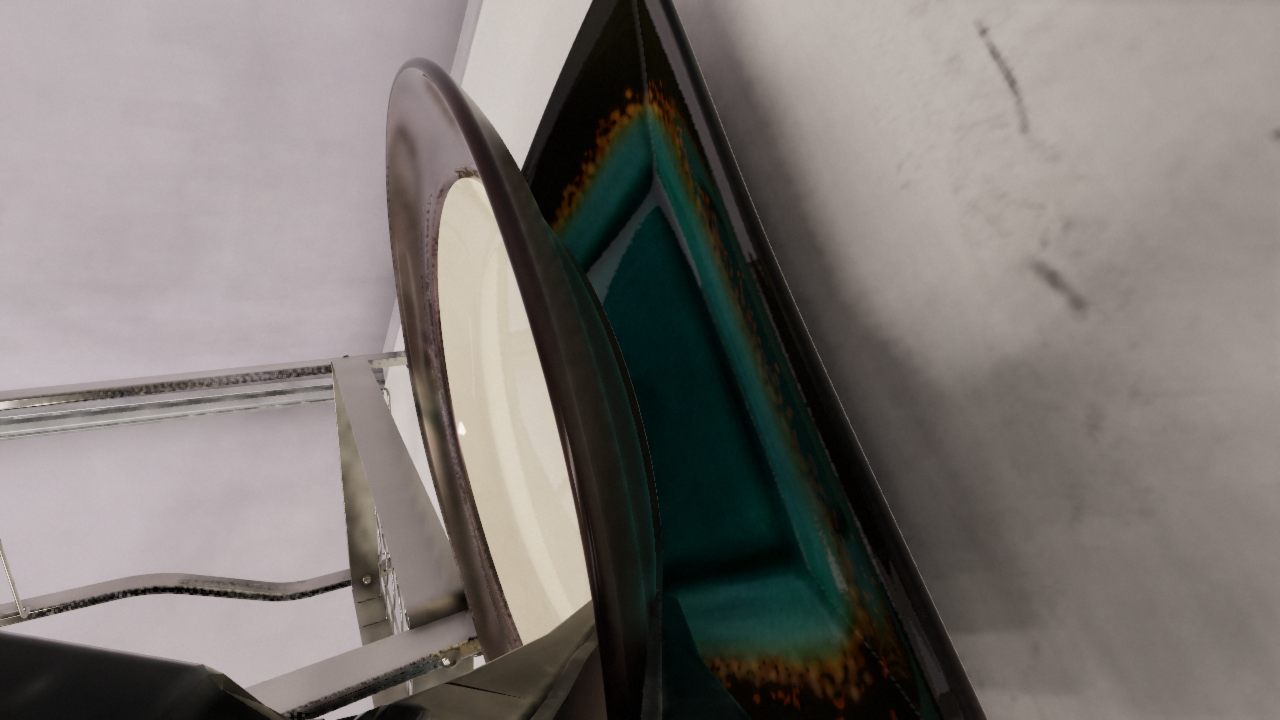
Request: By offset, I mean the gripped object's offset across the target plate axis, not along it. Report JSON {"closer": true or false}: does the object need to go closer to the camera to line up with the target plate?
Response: {"closer": true}

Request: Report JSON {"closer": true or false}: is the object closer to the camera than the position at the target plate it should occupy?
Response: {"closer": false}

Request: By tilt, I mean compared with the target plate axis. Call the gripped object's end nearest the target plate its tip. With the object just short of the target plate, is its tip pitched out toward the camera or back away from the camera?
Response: Out toward the camera

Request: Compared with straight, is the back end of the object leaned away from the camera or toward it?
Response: Away from the camera

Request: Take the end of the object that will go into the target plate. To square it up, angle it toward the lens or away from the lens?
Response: Away from the lens

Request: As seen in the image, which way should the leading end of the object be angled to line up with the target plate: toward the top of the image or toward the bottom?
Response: bottom

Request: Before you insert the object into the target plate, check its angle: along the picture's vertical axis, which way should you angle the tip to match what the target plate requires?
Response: Down

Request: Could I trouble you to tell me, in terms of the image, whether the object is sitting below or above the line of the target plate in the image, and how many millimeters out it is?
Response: Above, 1.1 mm
